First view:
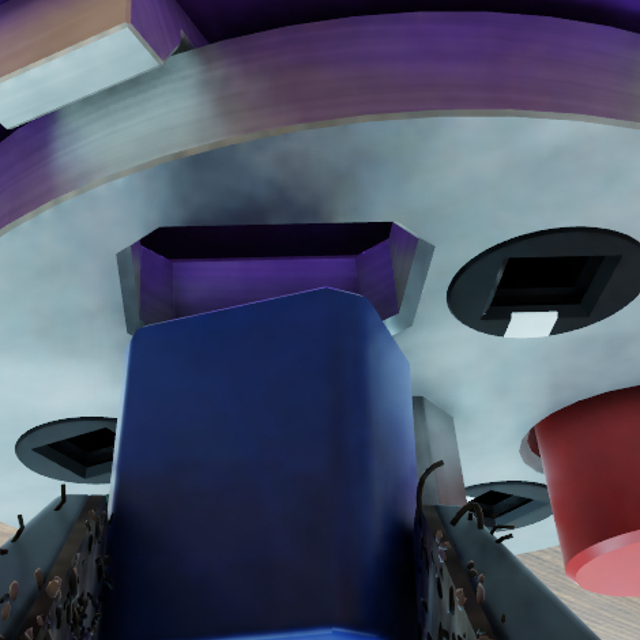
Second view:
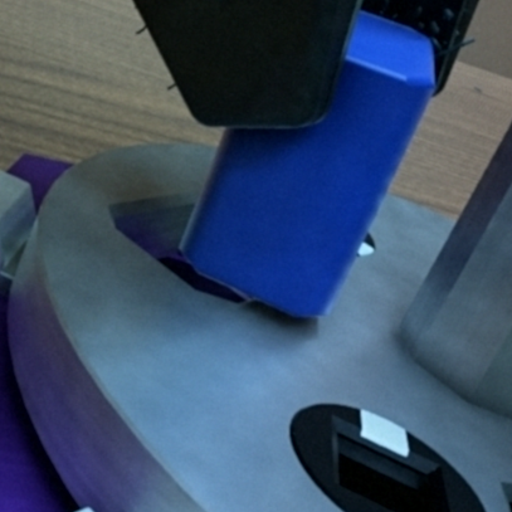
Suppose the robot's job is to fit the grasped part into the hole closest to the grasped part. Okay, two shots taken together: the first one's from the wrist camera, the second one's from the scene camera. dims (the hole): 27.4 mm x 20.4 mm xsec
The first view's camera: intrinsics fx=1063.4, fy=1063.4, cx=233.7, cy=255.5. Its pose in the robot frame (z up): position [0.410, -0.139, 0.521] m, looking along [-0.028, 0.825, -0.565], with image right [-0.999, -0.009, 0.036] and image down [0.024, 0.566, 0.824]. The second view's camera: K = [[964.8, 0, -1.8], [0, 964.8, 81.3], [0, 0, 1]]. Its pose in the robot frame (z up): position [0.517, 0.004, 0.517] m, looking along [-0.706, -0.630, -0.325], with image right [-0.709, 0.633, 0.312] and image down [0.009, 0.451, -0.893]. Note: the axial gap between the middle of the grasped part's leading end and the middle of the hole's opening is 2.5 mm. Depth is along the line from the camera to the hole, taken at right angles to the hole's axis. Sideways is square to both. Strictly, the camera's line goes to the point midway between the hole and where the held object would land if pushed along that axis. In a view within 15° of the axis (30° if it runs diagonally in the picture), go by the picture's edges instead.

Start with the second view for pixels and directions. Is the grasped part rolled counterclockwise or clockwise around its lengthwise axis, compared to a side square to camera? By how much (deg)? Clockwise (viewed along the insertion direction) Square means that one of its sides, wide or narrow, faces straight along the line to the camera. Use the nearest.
Counterclockwise, 1 deg

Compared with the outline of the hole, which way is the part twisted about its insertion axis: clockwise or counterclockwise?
It's twisted counterclockwise.

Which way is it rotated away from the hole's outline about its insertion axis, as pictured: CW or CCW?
CCW

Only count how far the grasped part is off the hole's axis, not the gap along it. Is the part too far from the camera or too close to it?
Too close to the camera, by 3 mm.

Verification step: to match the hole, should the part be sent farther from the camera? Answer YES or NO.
YES

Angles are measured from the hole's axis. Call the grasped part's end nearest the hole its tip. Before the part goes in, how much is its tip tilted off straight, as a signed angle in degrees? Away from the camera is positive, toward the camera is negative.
+3°

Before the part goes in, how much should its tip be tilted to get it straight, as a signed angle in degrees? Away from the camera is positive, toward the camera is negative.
-3°

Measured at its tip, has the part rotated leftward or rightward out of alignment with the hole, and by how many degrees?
Rightward, 2°

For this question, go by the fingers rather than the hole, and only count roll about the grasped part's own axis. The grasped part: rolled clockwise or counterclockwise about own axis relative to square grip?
Counterclockwise

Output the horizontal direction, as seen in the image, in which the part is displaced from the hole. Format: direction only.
right

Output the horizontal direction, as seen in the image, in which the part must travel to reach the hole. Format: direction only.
left

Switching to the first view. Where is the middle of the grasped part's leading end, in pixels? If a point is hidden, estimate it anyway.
[267, 348]

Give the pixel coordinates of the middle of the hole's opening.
[273, 292]

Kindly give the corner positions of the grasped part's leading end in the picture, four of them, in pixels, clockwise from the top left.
[111, 326], [357, 273], [417, 368], [195, 408]

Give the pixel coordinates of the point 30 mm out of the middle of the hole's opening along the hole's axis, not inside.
[293, 597]

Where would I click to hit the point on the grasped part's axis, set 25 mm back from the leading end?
[262, 591]

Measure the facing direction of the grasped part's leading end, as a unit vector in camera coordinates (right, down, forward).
[0.04, -0.82, 0.58]

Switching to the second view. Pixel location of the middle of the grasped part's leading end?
[261, 253]

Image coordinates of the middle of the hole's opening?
[216, 241]

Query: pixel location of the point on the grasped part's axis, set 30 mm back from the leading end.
[350, 45]

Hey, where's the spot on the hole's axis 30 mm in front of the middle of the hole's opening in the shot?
[308, 41]

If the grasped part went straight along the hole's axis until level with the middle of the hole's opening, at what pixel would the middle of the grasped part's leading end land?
[253, 269]

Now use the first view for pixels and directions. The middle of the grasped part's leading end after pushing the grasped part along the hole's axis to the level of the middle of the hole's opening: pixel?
[266, 326]

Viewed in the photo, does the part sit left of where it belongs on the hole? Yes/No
Yes
